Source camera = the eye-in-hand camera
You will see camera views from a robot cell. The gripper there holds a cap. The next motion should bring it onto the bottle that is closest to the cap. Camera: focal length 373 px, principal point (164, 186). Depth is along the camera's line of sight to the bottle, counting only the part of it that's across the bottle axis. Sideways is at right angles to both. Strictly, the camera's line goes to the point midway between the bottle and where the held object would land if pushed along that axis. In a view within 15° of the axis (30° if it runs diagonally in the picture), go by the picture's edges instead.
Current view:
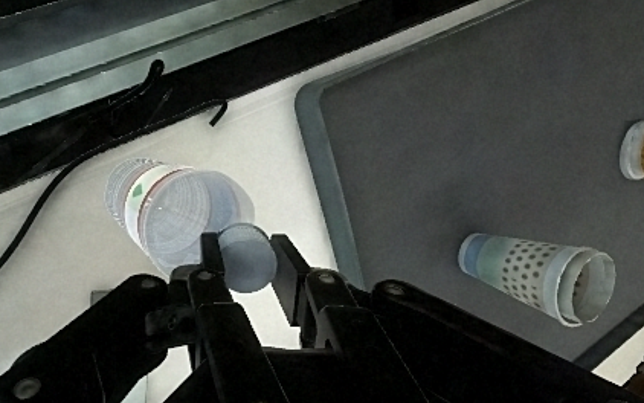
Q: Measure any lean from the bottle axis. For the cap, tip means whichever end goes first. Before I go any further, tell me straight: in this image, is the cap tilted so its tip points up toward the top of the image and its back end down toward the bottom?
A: Yes
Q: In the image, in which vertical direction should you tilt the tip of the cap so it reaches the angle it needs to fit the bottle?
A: Down
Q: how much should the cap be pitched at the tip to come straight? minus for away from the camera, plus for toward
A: +14.5°
